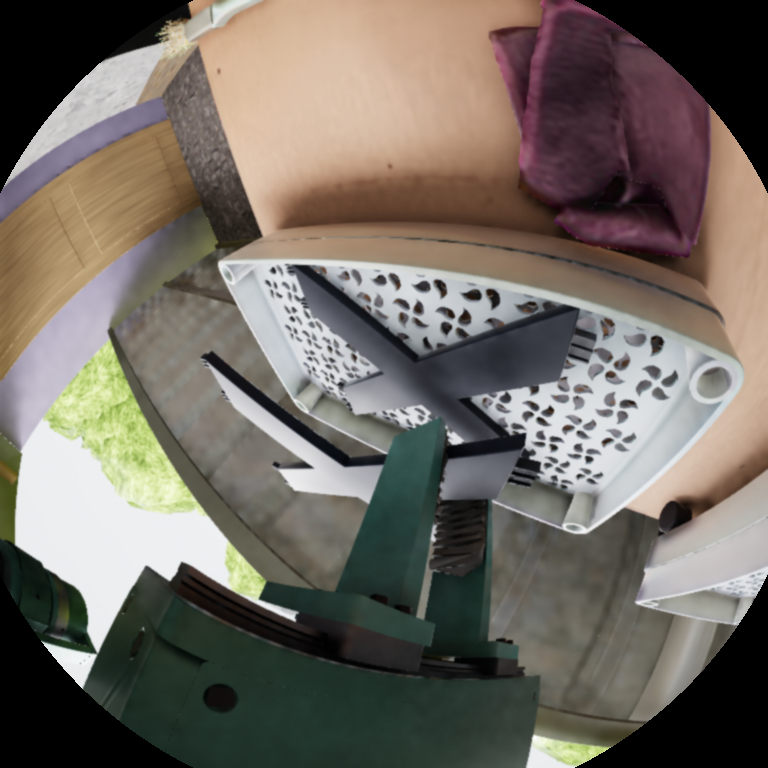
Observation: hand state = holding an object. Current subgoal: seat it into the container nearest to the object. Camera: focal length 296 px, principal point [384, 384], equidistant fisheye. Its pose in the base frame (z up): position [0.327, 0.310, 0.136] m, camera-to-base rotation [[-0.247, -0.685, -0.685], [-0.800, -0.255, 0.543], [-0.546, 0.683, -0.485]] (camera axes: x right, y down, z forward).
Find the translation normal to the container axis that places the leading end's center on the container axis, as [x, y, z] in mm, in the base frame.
[22.1, -8.2, 0.0]
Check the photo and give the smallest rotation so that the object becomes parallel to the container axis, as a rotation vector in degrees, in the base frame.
[-10, -4, 0]
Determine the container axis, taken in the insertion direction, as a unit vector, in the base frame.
[0.00, 0.00, -1.00]
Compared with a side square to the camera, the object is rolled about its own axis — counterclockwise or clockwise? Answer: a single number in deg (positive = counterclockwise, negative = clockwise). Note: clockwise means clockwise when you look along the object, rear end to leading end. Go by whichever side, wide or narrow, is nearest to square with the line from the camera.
22
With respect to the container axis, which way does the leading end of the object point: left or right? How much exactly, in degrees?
left, 7 deg
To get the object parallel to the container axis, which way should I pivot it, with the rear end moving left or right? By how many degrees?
left, 7 deg
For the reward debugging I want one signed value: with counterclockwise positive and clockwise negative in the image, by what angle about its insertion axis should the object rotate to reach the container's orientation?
3°
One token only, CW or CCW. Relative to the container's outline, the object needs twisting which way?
CCW
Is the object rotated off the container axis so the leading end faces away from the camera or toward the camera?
away
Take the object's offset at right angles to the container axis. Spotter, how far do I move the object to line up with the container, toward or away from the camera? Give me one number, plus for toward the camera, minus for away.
+23.1 mm
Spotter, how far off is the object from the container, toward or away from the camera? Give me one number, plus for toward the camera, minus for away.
-23.1 mm
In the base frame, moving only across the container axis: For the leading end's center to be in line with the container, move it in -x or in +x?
+x
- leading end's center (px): [358, 474]
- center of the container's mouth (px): [400, 402]
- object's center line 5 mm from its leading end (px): [354, 480]
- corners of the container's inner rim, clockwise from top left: [217, 264], [743, 370], [579, 534], [299, 407]
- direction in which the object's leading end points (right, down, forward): [0.41, -0.67, 0.62]
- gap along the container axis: 43.4 mm
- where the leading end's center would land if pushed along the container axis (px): [397, 420]
